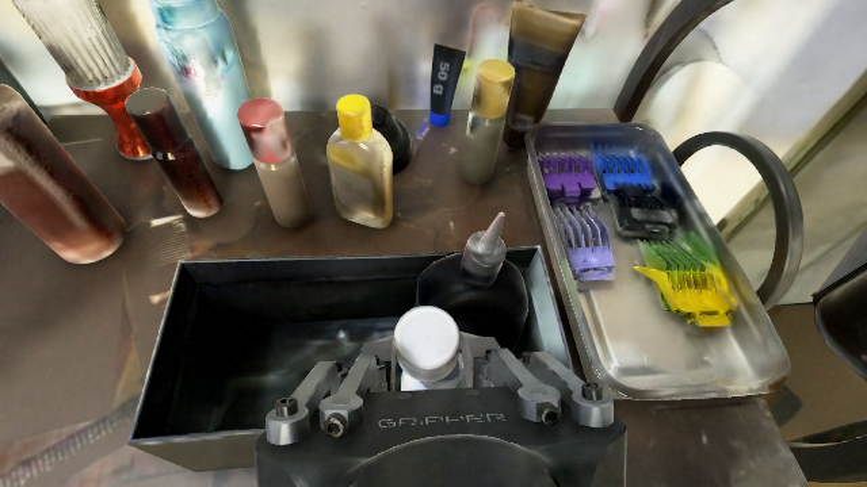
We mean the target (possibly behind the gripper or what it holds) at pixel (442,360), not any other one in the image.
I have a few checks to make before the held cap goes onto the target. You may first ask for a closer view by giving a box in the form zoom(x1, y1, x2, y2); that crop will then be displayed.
zoom(360, 280, 500, 420)
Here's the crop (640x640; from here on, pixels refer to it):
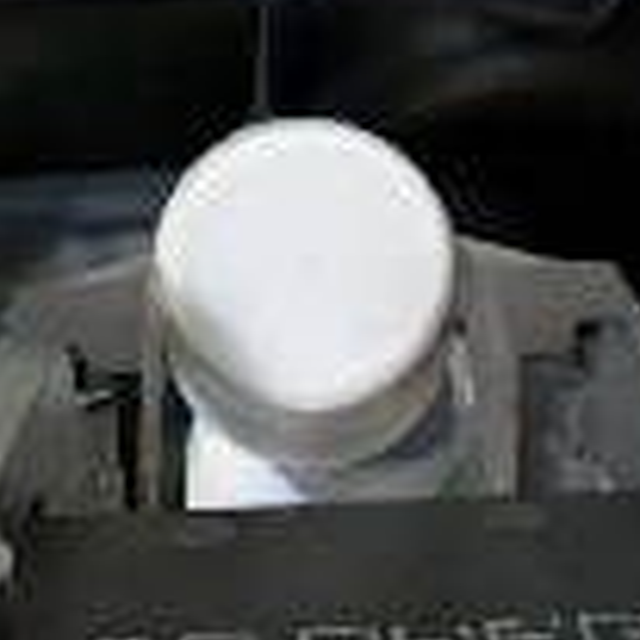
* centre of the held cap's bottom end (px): (305, 323)
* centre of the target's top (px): (376, 370)
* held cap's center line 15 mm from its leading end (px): (310, 274)
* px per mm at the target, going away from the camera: 8.2
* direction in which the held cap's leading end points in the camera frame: [-0.04, 0.54, 0.84]
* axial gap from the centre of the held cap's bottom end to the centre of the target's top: 17 mm
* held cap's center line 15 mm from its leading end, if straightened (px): (312, 270)
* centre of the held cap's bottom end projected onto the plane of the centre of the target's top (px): (299, 376)

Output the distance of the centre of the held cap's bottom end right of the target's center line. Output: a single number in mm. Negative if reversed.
-9
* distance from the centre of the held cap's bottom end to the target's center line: 9 mm
